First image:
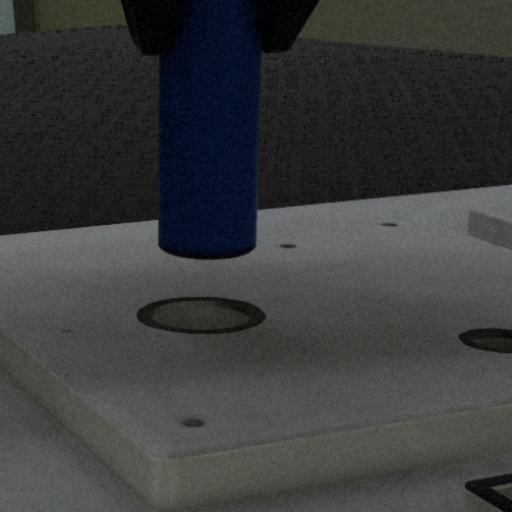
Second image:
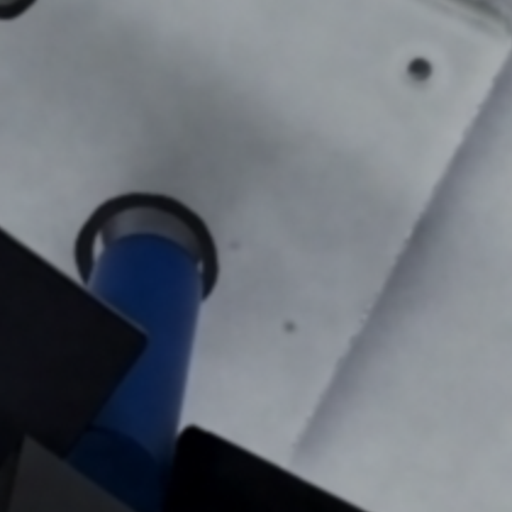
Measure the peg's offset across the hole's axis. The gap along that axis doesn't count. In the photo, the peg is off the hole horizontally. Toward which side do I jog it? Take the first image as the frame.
The left side
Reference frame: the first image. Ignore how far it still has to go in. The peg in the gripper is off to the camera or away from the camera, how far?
To the camera, 3 mm.
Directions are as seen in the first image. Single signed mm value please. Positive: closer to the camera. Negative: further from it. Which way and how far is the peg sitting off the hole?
3
